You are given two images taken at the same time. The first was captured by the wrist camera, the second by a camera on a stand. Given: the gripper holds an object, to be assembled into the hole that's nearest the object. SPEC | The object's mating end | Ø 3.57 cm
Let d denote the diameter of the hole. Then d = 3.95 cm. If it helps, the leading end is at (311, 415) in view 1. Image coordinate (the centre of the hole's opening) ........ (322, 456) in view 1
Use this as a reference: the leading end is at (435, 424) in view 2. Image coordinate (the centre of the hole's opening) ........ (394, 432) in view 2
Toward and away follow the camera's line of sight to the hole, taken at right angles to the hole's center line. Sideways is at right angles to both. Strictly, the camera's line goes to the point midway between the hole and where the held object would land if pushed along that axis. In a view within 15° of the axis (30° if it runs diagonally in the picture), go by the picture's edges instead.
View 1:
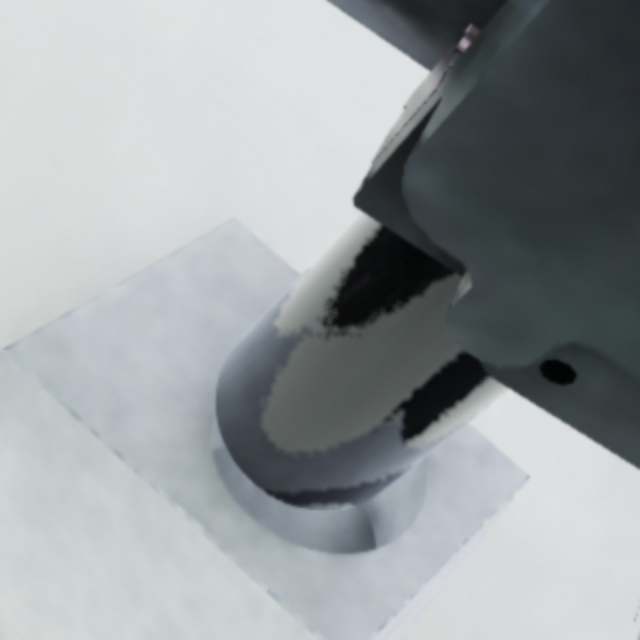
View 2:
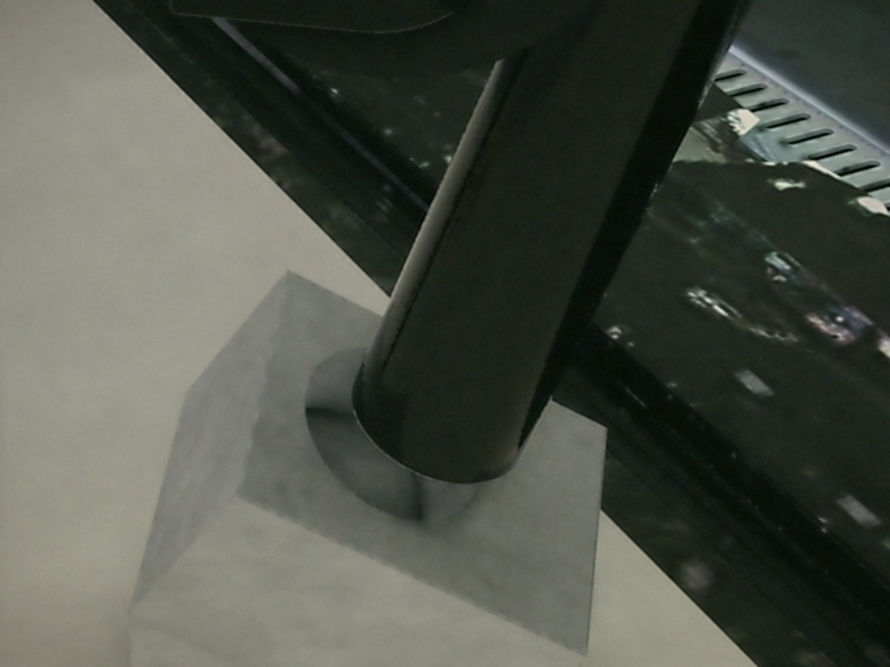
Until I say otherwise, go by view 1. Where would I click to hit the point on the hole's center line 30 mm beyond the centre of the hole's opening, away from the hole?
(391, 348)
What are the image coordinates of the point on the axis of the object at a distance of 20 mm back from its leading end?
(360, 370)
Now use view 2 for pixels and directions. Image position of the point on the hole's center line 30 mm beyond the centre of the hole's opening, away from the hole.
(474, 349)
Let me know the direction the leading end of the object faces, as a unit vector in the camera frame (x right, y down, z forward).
[-0.34, 0.74, 0.58]
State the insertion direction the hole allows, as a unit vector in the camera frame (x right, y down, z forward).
[-0.51, 0.55, 0.66]
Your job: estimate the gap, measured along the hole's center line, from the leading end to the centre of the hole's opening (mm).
7
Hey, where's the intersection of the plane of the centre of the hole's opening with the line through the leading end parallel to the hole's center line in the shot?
(418, 441)
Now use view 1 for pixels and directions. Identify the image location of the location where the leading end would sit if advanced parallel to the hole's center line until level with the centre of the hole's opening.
(297, 438)
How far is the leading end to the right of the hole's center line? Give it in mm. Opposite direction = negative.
-5
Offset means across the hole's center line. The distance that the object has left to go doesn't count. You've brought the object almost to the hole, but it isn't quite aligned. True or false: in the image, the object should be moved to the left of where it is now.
False
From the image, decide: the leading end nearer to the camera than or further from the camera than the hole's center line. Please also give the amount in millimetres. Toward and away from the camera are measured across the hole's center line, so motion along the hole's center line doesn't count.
1 mm further
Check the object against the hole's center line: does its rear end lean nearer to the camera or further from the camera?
nearer
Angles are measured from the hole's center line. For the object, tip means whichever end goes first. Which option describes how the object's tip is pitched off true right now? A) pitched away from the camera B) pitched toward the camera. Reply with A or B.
A
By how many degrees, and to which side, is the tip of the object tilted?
9° to the left
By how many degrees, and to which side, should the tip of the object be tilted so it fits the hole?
9° to the right
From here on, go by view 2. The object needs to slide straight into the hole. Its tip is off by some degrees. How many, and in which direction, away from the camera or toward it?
4 degrees, toward the camera.
